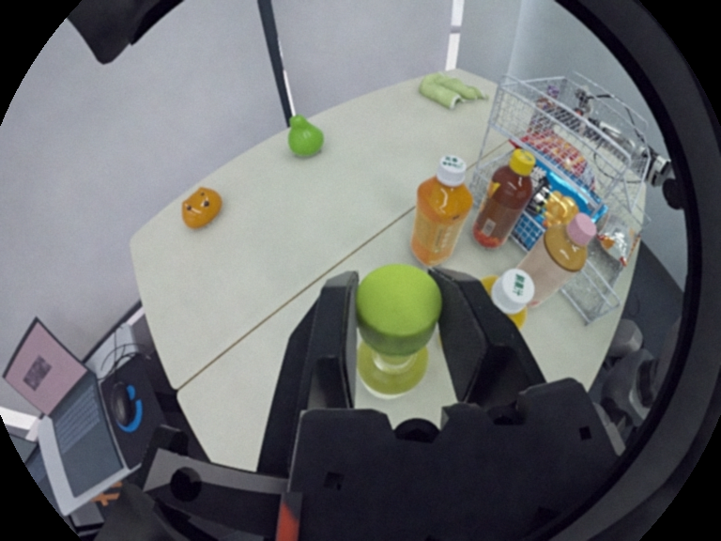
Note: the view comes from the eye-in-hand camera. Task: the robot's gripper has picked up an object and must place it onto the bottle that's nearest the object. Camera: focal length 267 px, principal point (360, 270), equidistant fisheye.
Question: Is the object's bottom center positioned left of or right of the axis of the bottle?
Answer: Left

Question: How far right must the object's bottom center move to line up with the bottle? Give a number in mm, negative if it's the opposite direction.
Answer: +4.4

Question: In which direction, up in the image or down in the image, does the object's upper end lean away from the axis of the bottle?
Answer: Up

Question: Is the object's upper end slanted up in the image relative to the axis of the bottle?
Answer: Yes

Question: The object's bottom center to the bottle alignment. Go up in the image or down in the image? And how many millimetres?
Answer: Up, 5.8 mm

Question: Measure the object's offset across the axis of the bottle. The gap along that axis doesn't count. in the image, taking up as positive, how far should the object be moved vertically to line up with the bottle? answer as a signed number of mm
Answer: +5.8 mm
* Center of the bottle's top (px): (395, 346)
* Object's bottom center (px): (396, 322)
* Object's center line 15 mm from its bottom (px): (398, 300)
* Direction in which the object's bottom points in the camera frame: [0.06, 0.63, 0.77]

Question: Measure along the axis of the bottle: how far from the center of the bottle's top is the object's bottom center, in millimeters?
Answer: Can't tell exactly from nearly end-on: about 65 to 83 mm. A side view would settle it.
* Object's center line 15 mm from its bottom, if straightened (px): (398, 308)
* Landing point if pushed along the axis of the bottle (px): (389, 356)
